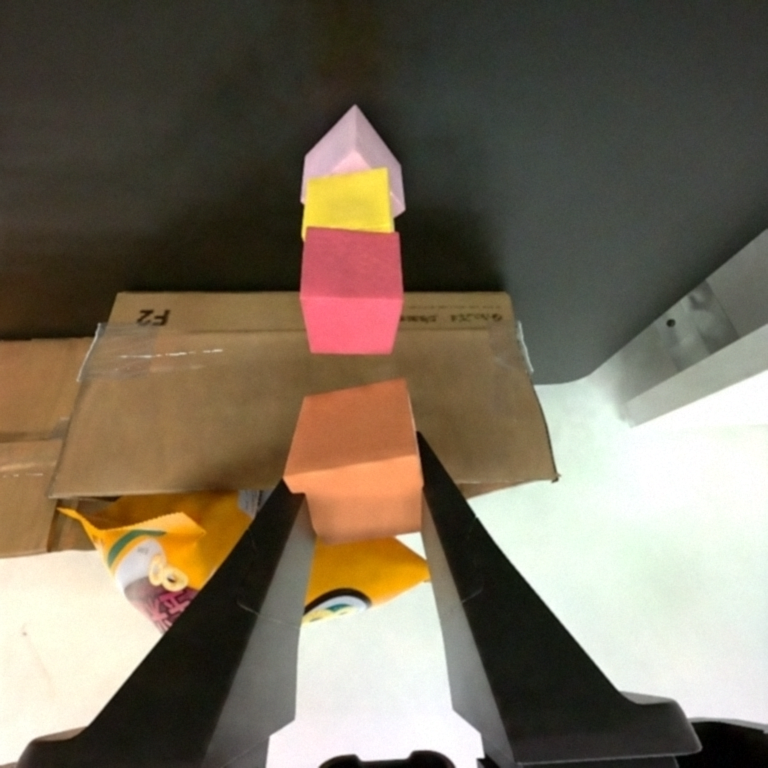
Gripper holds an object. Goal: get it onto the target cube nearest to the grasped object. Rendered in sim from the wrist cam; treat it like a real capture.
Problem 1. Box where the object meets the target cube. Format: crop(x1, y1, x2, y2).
crop(160, 220, 550, 610)
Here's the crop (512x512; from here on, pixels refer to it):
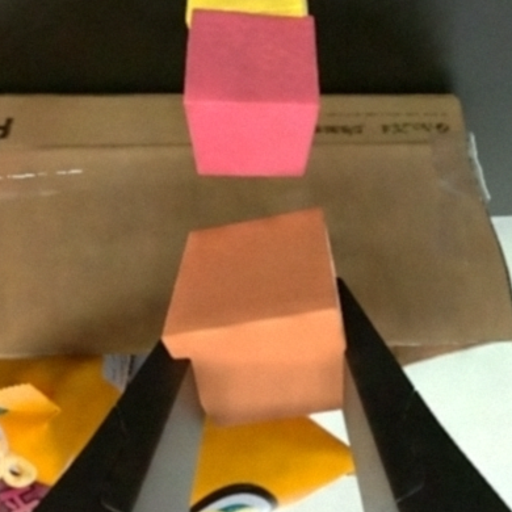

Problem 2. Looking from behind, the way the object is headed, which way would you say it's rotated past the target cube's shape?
Counterclockwise.

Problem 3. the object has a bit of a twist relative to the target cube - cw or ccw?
ccw

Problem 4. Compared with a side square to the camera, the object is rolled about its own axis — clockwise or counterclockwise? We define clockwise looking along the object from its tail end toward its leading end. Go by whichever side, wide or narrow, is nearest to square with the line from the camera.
counterclockwise

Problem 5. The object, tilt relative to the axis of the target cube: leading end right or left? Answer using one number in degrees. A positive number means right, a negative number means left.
2

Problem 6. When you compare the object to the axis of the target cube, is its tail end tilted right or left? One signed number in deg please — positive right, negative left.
-2

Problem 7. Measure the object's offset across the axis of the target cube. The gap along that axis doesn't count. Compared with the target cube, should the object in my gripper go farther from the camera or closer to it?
It should go closer to the camera.

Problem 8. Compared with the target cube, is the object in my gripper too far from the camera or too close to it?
It's too far from the camera.

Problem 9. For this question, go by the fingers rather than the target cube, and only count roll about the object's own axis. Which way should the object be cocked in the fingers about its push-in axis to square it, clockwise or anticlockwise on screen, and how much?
clockwise, 10°

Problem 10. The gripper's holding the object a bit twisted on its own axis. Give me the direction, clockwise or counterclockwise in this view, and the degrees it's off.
Counterclockwise, 10°

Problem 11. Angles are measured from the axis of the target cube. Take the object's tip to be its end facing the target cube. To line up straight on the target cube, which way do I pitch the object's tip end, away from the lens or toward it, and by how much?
Toward the lens, 30°

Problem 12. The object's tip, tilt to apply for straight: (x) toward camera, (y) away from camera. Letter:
x

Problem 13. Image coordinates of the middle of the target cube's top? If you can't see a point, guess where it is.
(252, 145)

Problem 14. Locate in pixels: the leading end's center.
(270, 266)

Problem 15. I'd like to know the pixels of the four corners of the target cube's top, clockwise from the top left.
(182, 101), (321, 107), (303, 177), (197, 175)

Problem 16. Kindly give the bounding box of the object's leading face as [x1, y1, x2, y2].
[189, 205, 340, 317]

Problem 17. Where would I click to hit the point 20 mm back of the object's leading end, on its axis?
(269, 322)

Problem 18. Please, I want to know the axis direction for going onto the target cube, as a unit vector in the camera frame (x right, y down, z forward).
[-0.04, -0.91, 0.42]

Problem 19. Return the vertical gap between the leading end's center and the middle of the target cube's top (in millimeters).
34

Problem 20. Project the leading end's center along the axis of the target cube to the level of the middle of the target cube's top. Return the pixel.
(268, 162)
